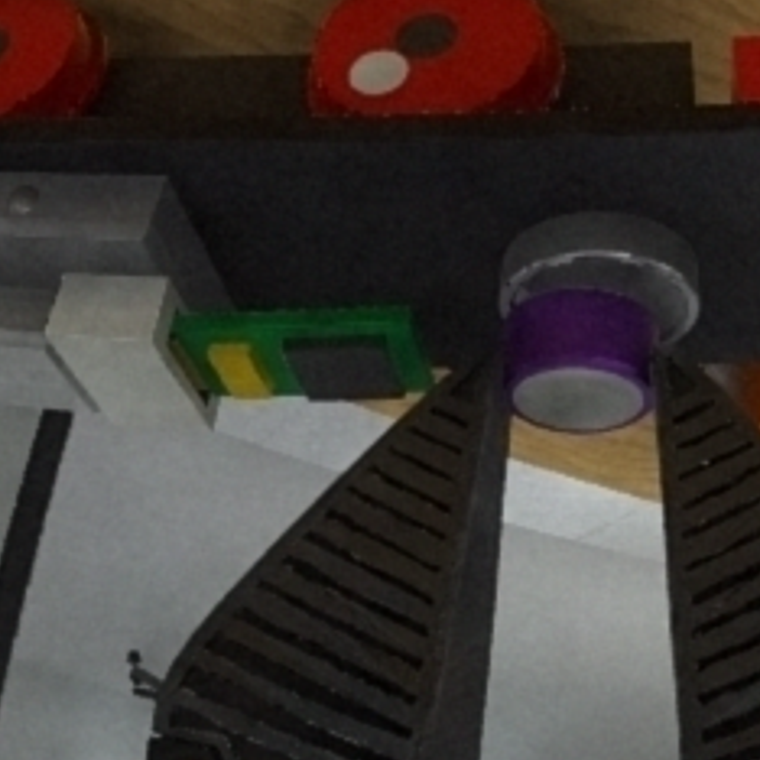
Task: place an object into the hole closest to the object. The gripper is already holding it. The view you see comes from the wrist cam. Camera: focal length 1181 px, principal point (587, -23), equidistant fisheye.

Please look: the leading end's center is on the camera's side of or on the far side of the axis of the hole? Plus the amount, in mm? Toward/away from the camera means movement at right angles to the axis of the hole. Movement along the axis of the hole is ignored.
far side, 3.3 mm
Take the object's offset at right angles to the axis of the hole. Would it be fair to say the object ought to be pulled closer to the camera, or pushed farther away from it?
pulled
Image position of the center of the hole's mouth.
(599, 310)
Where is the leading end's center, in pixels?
(580, 326)
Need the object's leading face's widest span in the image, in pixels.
153 px
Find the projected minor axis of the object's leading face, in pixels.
81 px
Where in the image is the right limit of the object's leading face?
(657, 328)
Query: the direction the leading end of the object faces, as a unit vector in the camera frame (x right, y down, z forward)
[0.02, -0.65, 0.76]
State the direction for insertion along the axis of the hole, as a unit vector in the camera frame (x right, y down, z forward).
[0.02, -0.66, 0.75]
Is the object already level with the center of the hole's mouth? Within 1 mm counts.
yes
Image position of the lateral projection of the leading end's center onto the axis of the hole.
(599, 311)
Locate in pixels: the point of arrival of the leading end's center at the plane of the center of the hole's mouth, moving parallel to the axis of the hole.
(580, 325)
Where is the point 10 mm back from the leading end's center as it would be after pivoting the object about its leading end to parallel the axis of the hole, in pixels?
(578, 400)
